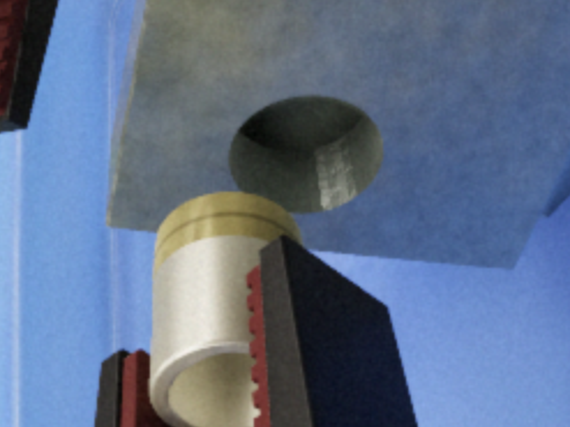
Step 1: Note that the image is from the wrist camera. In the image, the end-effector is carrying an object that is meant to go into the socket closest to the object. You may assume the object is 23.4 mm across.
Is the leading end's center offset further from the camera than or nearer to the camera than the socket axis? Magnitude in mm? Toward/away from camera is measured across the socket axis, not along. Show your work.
Leading end at (229, 246), socket at (306, 157)
Gap along the axis ≈ 27.6 mm
Pushed straight in, it lands at (223, 134)
Its miss has a component of 30.3 px nearer to the camera
Scale that way ≈ 4.3 px/mm
Offset = 30.3 / 4.3 = 7.0 mm
Answer: nearer, 7.0 mm
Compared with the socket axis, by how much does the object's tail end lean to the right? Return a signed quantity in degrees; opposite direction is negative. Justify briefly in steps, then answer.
Leading end at (229, 246)
30 mm back along its center line: (233, 396)
If it were straight, that would be at (237, 398)
The difference has a component of 3.3 px to the left
At about 7.23 px/mm, that's 3.3 / 7.23 = 0.5 mm
Its tail end leans asin(0.5 / 30) = 1° that way, so its leading end points to the right
Answer: -1
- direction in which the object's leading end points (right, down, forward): [-0.03, -0.56, 0.83]
